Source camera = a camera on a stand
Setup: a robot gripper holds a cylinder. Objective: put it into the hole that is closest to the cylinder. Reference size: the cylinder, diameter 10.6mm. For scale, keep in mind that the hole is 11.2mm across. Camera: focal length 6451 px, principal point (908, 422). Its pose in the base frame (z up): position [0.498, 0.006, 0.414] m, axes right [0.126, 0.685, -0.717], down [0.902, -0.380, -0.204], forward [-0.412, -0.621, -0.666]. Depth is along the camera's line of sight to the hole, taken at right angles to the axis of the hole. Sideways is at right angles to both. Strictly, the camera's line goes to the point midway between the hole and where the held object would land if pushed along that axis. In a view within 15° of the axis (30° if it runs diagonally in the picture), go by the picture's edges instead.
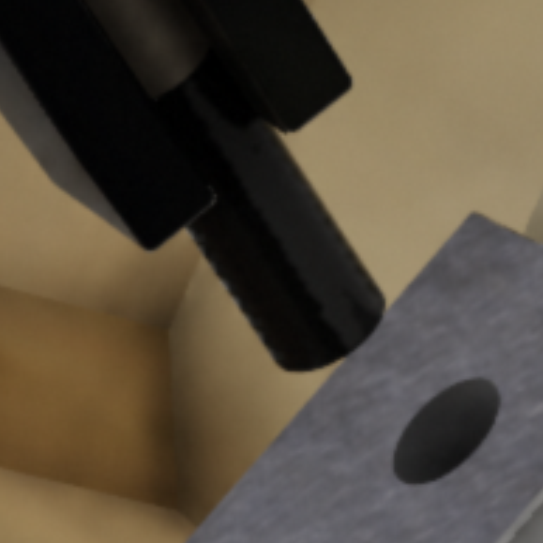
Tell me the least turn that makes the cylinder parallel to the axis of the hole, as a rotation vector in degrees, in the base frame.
[8, 6, 2]
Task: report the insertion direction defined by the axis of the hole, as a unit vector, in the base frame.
[0.40, -0.18, -0.90]
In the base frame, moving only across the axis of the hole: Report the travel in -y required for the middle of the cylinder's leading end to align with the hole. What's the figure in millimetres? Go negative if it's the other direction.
-2.7
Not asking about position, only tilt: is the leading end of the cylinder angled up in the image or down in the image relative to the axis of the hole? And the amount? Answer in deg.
10 degrees down
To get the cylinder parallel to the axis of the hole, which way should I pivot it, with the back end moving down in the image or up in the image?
down
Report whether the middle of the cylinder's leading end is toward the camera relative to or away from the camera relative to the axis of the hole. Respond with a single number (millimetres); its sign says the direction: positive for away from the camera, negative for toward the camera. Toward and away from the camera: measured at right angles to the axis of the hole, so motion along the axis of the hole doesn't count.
3.2
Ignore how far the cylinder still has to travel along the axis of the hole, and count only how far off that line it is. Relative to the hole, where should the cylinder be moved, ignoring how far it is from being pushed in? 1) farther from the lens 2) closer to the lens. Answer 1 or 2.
2
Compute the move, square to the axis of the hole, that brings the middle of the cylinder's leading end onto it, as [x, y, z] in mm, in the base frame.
[1.8, 2.7, 0.3]
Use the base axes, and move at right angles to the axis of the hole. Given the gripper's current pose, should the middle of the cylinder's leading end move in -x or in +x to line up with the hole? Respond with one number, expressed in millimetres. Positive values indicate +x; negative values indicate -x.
1.8
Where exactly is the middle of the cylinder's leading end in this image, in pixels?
(330, 330)
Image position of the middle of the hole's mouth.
(446, 431)
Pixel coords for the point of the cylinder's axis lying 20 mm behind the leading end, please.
(212, 151)
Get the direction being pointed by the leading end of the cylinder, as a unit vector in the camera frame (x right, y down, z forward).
[0.43, 0.72, 0.55]
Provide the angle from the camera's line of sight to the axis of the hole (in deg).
60
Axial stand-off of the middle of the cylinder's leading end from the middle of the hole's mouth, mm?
12.8 mm
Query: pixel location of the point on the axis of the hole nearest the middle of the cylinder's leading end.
(350, 336)
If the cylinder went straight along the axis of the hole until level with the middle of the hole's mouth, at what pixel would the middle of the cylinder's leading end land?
(426, 424)
